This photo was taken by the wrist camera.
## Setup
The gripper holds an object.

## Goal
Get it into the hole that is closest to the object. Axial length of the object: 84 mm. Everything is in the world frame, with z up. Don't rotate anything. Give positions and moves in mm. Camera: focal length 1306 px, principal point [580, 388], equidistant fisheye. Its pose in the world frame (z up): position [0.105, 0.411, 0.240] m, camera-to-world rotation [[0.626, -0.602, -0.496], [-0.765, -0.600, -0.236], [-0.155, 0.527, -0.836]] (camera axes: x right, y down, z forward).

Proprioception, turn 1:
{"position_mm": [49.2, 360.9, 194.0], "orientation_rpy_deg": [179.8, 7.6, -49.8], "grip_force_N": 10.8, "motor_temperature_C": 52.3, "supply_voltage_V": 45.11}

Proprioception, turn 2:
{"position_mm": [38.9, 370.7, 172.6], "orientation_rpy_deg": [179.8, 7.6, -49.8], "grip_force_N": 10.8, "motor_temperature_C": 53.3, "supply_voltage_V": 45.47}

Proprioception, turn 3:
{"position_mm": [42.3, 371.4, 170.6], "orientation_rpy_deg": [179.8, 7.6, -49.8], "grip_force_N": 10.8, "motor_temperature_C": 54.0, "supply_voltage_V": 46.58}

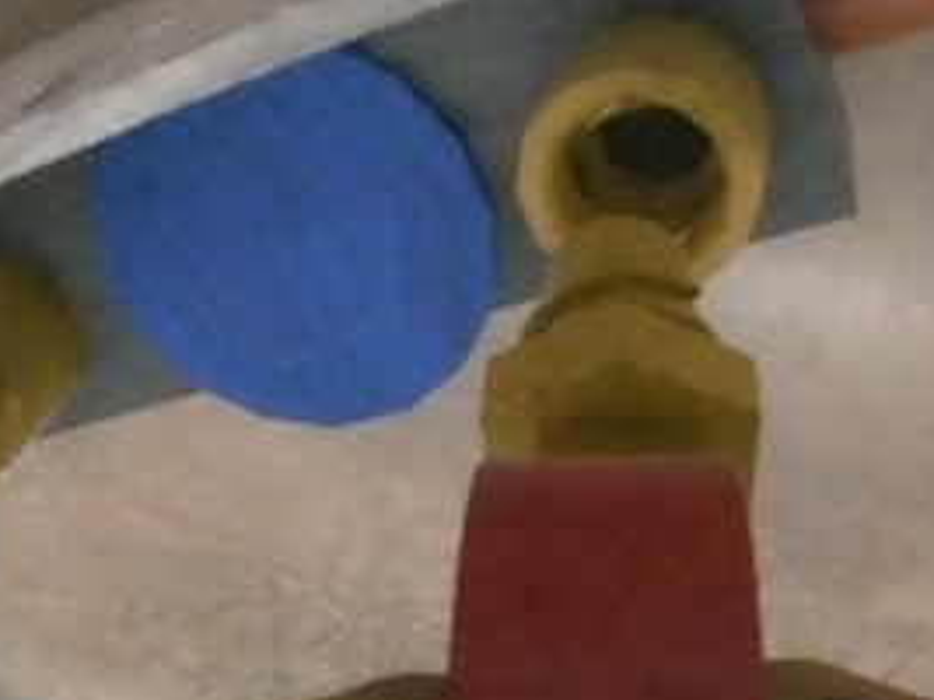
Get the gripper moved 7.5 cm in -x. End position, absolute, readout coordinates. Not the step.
[-32.7, 371.4, 170.6]
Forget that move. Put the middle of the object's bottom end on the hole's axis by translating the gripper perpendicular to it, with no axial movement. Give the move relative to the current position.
[-0.2, 0.5, 0.0]
